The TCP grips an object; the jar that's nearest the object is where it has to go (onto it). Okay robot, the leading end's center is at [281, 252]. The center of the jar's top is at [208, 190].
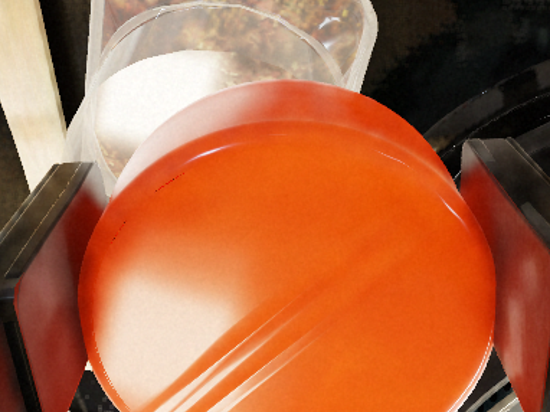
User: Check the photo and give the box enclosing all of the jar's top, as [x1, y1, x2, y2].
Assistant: [60, 51, 358, 300]
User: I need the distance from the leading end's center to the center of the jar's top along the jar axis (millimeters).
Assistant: 10.3 mm
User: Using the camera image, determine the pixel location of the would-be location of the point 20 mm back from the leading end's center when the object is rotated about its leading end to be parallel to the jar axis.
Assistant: [286, 345]
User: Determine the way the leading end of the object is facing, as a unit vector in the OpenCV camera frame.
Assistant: [0.05, -0.36, 0.93]
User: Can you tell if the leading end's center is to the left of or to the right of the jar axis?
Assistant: right
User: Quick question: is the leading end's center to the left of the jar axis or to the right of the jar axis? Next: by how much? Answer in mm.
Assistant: right, 12.4 mm
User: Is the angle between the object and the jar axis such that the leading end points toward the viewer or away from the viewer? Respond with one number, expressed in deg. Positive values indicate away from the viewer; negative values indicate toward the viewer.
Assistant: 11
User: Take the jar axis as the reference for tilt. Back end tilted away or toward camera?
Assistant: toward
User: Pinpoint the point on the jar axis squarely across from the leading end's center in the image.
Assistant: [204, 226]
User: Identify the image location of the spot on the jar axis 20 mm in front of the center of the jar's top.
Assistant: [200, 266]
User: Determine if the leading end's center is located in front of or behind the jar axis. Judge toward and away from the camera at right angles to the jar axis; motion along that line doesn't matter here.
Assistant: behind
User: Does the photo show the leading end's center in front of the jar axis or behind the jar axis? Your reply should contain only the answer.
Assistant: behind
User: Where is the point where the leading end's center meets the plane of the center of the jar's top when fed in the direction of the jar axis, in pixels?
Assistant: [279, 215]
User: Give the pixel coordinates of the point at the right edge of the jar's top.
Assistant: [357, 194]
